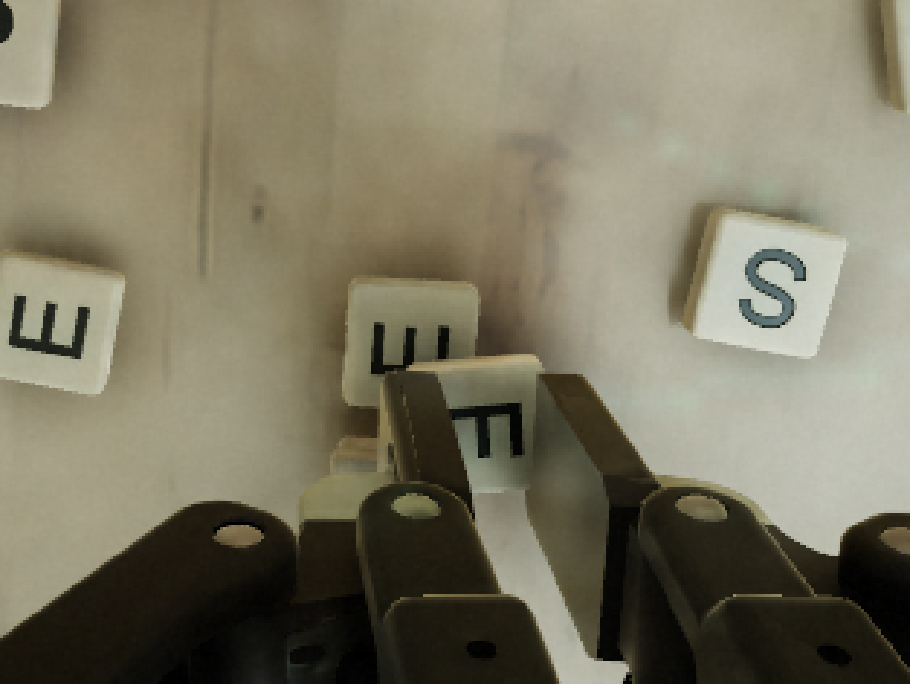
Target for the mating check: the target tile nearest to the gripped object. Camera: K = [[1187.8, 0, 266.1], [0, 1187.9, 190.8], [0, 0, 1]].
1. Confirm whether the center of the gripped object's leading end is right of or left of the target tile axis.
right

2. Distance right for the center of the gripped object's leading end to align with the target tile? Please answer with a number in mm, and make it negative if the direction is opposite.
-5.4

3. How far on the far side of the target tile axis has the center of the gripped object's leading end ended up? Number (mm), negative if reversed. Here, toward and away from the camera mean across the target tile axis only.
11.4

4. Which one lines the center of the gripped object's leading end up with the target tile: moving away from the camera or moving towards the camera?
towards

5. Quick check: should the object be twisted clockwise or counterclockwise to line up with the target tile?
clockwise

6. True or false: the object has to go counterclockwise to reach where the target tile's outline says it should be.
False.

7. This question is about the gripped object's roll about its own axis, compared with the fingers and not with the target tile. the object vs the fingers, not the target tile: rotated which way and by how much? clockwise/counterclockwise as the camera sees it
counterclockwise, 7°

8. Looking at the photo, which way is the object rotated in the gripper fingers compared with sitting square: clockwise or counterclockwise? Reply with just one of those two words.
counterclockwise

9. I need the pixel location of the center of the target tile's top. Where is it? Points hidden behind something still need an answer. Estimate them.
(411, 349)

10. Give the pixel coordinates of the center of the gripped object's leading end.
(474, 420)

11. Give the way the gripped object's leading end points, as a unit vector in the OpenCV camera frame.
[0.00, -0.19, 0.98]

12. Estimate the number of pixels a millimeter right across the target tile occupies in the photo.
6.9

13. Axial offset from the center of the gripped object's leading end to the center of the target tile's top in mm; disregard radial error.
4.7 mm

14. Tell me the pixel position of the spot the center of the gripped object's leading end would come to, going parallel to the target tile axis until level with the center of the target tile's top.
(470, 409)
